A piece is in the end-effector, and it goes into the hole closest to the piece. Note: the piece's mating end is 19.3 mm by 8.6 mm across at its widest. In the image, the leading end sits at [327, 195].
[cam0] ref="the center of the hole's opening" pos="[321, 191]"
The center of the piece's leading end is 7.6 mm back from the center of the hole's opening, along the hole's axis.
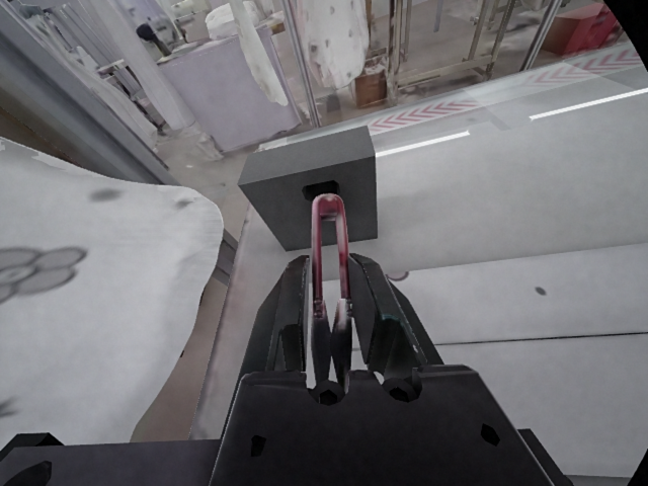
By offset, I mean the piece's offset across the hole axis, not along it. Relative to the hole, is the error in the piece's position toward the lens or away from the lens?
Toward the lens

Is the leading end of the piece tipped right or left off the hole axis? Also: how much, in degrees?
1° left

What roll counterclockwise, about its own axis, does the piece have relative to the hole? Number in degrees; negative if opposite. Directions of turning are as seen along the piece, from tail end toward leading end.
-13

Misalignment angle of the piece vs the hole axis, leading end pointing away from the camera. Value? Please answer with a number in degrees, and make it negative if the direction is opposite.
-11

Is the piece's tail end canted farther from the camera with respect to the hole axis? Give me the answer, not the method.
yes

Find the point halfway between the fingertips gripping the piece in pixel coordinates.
[329, 257]

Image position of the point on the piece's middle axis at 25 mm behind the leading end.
[329, 231]

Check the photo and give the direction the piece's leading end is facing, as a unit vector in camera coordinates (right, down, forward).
[-0.02, -0.91, 0.41]

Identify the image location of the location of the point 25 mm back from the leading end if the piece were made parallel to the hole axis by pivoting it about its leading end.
[328, 227]
